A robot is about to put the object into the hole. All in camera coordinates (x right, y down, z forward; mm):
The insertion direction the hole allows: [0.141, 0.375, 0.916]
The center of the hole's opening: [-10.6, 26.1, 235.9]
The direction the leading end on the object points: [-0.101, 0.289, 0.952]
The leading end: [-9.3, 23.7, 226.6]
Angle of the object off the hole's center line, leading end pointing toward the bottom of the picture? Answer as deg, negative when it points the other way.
-5
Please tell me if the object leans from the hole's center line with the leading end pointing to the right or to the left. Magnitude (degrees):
14 deg left
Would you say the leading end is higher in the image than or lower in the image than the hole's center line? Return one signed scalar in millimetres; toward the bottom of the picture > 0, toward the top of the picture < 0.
1.3
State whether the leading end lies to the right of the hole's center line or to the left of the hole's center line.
Right
